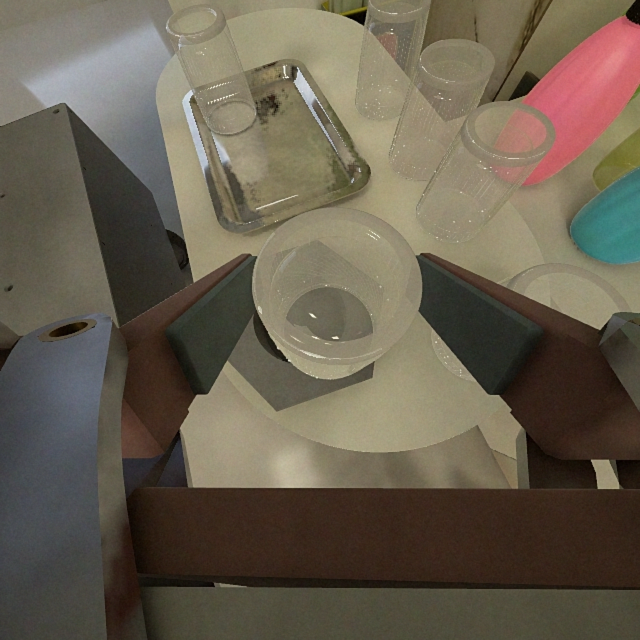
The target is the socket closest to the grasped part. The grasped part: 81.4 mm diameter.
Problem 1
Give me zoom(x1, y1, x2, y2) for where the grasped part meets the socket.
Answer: zoom(160, 180, 410, 430)
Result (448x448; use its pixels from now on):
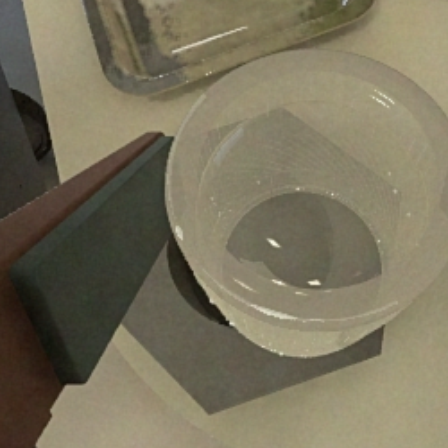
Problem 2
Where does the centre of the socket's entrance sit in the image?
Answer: (249, 243)
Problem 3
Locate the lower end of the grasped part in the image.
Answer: (301, 266)
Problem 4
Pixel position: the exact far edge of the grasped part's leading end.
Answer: (274, 189)
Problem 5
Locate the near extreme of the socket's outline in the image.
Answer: (275, 324)
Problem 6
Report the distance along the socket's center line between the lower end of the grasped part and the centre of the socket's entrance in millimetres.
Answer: Unclear from this far: roughly 1 to 20 mm. A closer look would help.
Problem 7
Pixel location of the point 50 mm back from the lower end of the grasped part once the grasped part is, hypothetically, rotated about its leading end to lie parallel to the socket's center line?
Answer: (298, 230)
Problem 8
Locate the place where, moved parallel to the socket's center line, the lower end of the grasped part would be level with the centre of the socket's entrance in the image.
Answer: (301, 268)
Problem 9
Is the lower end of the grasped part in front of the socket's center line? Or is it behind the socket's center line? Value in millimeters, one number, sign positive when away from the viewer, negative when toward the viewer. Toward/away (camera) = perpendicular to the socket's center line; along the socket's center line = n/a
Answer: -20.6
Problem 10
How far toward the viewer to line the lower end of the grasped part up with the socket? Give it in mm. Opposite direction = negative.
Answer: -20.6
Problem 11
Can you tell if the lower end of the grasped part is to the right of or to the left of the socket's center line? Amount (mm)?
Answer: Right, 19.8 mm
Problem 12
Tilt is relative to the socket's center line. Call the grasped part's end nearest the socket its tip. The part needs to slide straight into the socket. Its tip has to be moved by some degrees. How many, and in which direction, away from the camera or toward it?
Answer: 1.7 degrees, toward the camera.
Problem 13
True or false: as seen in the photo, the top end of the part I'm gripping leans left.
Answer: False
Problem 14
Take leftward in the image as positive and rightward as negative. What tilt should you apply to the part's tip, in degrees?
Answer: -3.0°
